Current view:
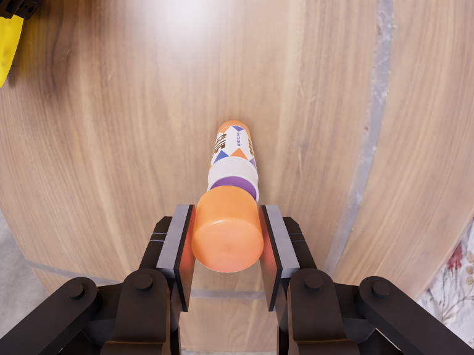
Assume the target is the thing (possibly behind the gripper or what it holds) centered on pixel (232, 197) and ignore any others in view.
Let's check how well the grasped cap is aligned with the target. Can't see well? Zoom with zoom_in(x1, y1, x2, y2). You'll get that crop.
zoom_in(140, 150, 280, 290)
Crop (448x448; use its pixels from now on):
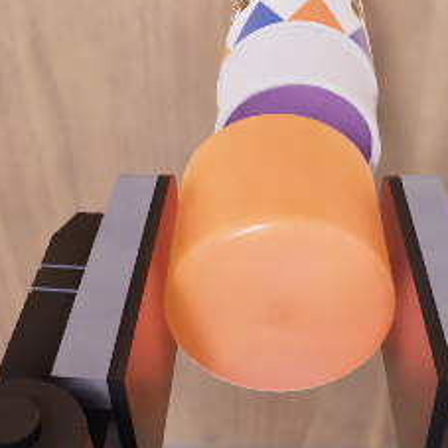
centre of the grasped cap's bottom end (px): (277, 200)
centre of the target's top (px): (296, 153)
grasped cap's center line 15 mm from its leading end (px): (279, 265)
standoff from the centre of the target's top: 9 mm
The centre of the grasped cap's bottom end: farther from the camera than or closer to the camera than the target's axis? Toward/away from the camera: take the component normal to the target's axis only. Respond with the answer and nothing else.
farther
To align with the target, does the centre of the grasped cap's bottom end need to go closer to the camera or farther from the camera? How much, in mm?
2 mm closer
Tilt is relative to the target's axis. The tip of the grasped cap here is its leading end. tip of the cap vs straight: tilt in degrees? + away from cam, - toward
+4°
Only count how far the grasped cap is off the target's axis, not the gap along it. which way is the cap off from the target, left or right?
left
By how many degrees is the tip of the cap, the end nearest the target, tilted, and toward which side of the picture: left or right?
2° to the left
